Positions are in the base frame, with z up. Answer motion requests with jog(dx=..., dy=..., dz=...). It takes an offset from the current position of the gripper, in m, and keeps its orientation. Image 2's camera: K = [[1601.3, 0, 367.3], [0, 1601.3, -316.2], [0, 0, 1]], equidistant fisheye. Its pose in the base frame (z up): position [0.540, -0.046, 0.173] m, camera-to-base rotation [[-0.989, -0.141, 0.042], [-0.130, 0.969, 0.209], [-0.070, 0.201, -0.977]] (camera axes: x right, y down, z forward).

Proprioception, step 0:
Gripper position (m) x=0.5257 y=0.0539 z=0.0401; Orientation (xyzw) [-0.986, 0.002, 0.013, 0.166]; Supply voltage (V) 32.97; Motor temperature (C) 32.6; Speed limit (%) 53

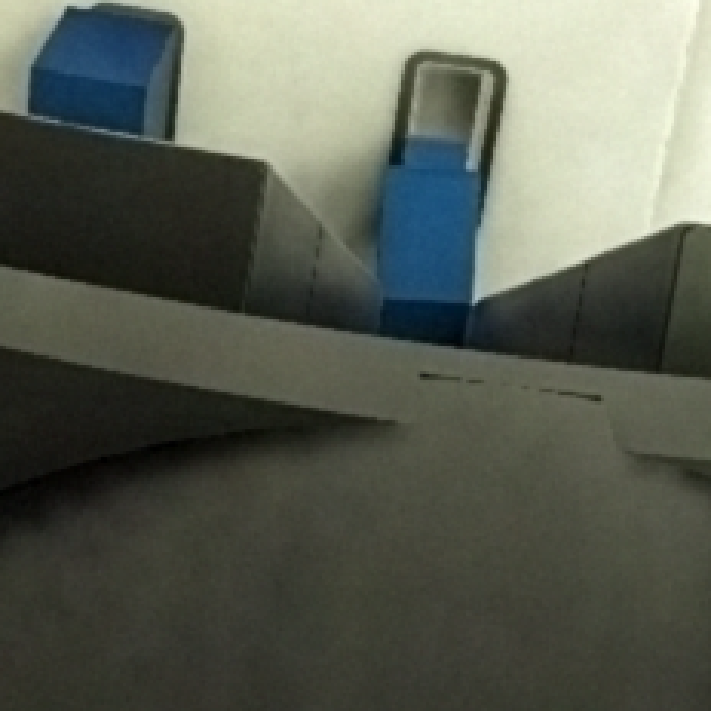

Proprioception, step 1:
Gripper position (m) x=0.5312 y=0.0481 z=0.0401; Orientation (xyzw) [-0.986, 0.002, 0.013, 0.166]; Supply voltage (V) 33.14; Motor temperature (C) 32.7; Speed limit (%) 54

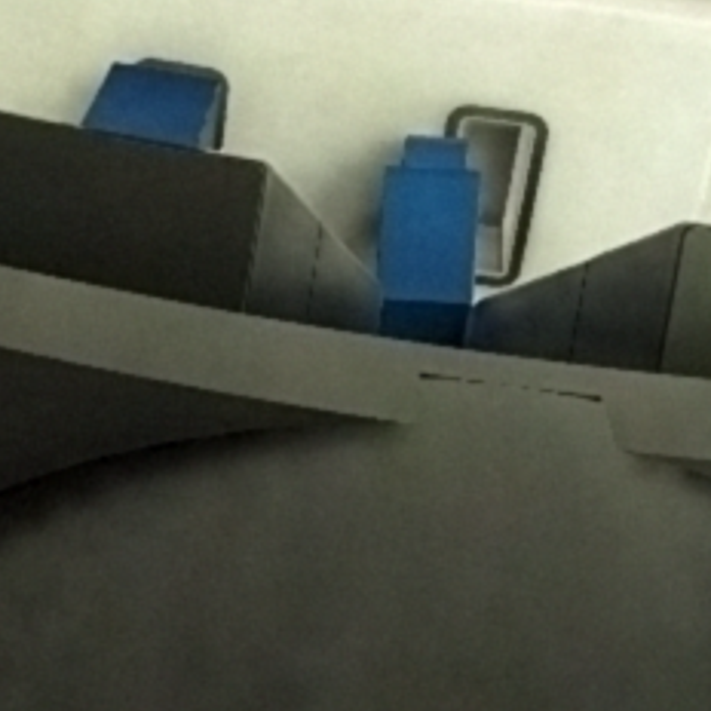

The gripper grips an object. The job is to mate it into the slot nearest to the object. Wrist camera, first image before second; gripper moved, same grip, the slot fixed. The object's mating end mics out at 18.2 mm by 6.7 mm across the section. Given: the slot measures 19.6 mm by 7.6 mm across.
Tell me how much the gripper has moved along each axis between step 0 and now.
x=0.0055 y=-0.0058 z=0.0000
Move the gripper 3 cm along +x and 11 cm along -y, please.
jog(dx=0.0300, dy=-0.1100, dz=0.0000)
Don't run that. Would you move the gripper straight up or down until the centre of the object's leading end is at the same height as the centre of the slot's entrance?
jog(dx=0.0000, dy=0.0000, dz=-0.0029)
